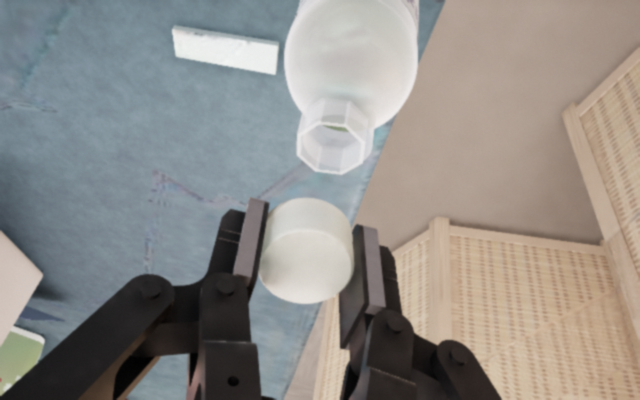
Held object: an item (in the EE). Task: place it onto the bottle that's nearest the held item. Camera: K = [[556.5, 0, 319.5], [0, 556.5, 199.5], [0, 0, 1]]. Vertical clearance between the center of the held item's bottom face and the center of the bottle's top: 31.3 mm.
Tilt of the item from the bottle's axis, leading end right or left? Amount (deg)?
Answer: 6.4 degrees left
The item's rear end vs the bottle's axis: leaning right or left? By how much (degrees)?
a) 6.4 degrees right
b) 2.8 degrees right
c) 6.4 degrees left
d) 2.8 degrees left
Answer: a
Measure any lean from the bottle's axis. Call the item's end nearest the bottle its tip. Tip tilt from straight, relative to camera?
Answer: 17.2° away from the camera.
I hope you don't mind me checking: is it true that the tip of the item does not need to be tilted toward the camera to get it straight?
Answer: No
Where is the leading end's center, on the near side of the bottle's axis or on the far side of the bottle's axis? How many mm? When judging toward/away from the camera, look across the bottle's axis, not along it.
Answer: 13.3 mm to the far side
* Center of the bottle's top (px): (330, 149)
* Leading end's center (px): (305, 237)
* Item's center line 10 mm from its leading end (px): (305, 255)
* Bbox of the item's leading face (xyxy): [258, 197, 352, 274]
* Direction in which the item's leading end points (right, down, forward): [-0.02, -0.52, 0.85]
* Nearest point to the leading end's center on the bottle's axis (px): (319, 214)
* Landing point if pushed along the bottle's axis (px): (317, 173)
